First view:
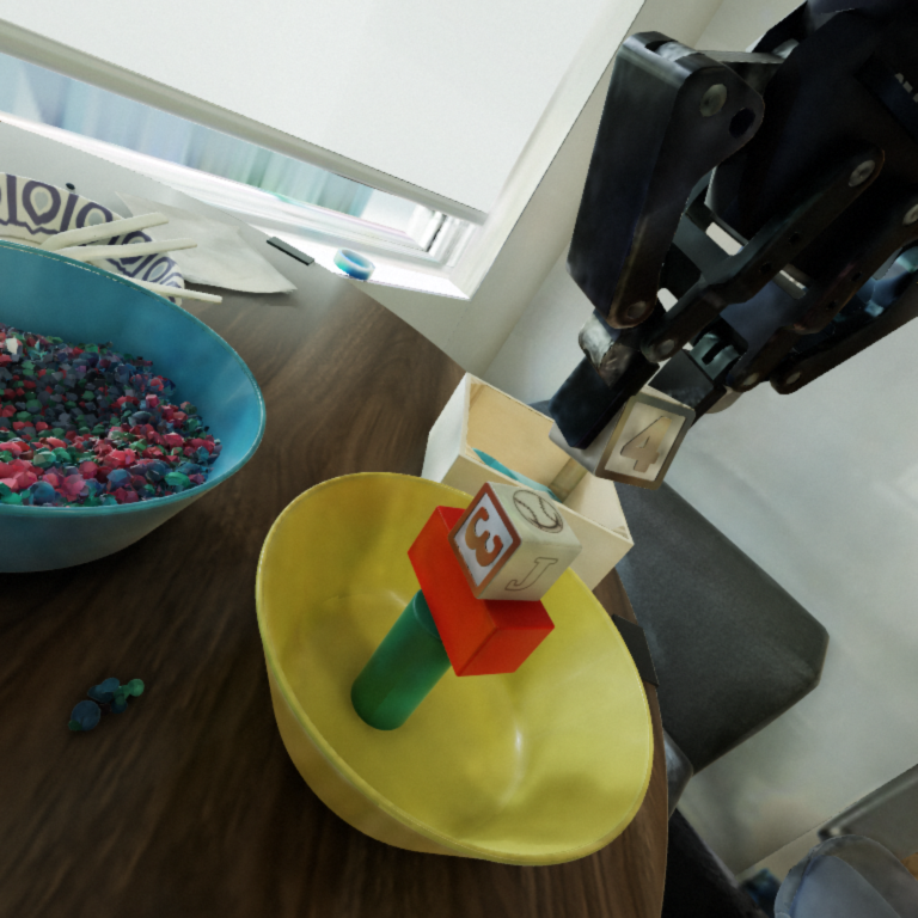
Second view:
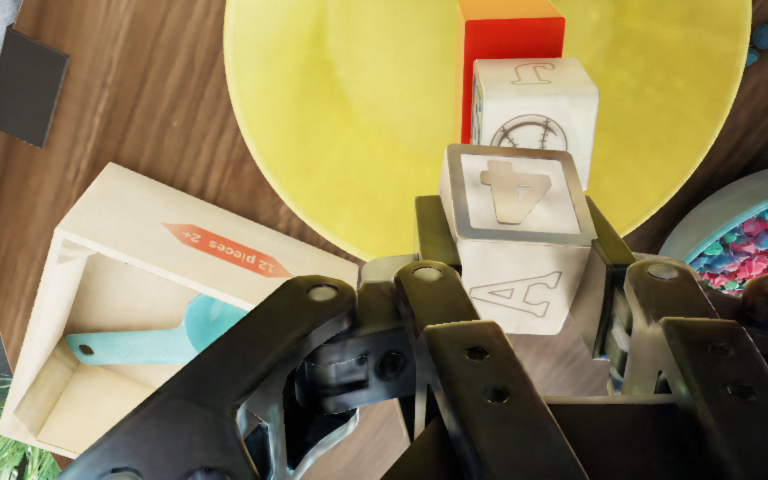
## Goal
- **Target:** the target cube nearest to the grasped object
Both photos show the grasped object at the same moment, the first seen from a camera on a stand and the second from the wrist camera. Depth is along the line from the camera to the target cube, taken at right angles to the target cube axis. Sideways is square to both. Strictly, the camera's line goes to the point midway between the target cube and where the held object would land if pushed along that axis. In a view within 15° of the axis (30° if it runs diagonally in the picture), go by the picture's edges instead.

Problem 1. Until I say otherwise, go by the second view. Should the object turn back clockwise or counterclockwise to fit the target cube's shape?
counterclockwise
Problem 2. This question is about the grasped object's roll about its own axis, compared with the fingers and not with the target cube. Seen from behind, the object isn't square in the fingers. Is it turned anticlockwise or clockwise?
clockwise
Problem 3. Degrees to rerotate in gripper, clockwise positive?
-5°
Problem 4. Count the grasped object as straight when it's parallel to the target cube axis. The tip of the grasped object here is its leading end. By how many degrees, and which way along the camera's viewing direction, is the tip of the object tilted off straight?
14° toward the camera
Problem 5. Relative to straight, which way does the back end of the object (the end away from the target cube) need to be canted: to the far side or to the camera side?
Camera side
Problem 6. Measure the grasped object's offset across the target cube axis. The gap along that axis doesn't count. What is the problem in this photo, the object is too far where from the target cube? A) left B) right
A
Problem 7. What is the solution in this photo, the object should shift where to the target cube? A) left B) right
B
